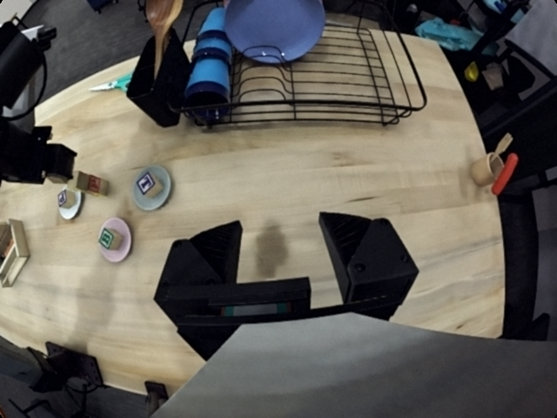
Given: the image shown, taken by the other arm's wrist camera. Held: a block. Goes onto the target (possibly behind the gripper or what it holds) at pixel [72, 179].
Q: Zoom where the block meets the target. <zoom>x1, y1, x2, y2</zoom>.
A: <zoom>10, 120, 110, 220</zoom>
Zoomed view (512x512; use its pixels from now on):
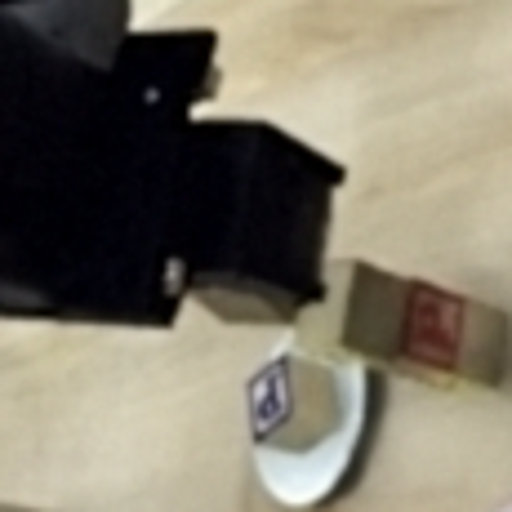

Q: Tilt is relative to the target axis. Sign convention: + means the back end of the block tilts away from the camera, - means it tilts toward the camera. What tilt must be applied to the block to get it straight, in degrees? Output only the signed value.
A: +18

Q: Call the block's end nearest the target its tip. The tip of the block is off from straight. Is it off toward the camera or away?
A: away

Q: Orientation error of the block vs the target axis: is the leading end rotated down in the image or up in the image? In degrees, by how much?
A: down, 12°

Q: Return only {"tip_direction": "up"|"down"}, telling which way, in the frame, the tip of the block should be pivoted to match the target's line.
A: {"tip_direction": "up"}

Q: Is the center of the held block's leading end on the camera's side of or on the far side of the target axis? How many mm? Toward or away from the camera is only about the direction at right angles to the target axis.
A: Can't tell exactly from this view: probably between 2.0 mm to the camera's side and 10.0 mm to the far side. A closer look or another angle would help.

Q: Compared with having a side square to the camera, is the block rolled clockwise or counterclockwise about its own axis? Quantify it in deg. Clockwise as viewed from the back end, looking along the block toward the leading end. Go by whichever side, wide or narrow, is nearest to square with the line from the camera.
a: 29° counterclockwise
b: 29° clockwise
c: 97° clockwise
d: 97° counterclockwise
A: a

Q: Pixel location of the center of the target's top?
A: (322, 303)

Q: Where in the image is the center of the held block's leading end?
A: (269, 283)

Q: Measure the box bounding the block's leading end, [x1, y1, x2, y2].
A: [225, 241, 315, 327]

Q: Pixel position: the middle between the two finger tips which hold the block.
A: (261, 262)

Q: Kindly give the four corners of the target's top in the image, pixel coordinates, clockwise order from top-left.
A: (306, 262), (356, 256), (339, 347), (290, 349)

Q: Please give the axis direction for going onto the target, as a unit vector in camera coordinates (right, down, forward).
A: [0.02, 0.16, 0.99]

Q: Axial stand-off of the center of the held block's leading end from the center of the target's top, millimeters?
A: 25.3 mm

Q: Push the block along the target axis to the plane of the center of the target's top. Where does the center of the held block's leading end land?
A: (321, 303)
